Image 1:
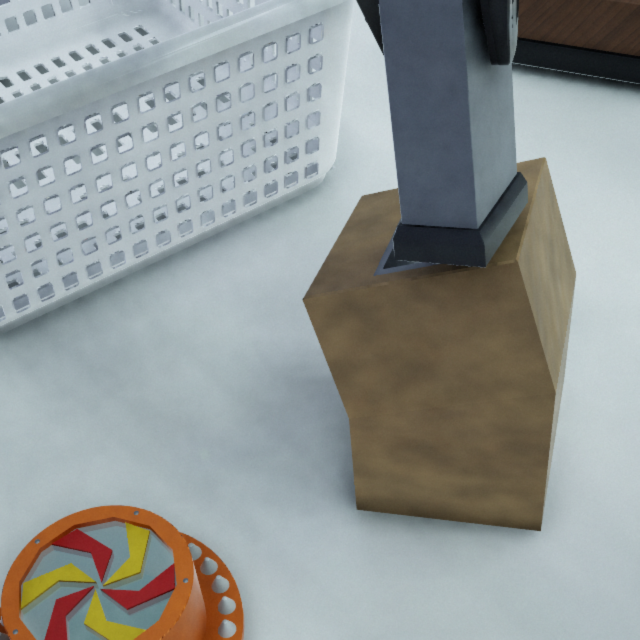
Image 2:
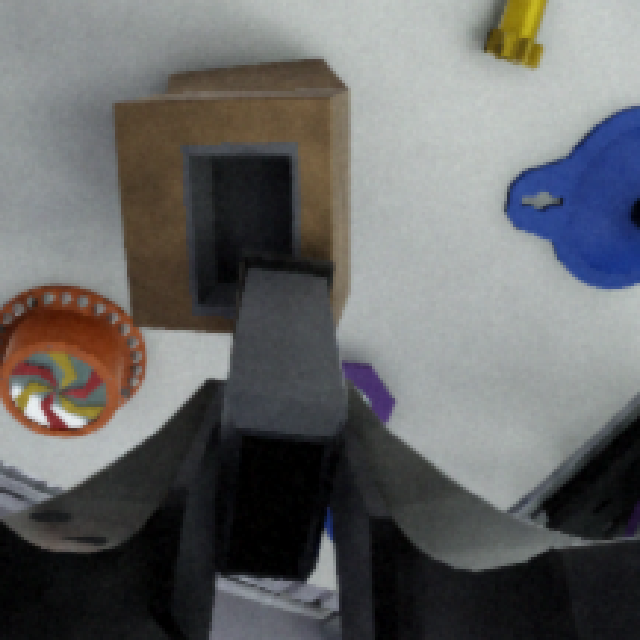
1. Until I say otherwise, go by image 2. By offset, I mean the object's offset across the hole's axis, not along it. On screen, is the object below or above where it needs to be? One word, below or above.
below
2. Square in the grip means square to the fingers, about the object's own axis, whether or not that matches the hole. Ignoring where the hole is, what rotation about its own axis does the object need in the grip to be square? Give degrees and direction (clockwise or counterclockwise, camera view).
7° counterclockwise
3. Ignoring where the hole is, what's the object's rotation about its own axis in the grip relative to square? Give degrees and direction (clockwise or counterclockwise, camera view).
7° clockwise
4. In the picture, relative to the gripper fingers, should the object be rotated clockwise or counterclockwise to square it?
It should be rotated counterclockwise.
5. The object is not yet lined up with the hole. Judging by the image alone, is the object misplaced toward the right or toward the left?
Toward the right
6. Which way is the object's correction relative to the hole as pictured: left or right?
Left
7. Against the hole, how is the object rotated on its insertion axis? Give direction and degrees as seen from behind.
Clockwise 8°
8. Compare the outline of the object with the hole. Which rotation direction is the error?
Clockwise
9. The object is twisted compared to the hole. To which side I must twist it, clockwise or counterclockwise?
Counterclockwise
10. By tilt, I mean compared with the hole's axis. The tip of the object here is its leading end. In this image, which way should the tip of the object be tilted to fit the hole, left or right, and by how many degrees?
Right, 12 degrees
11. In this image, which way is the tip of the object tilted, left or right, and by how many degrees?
Left, 12 degrees
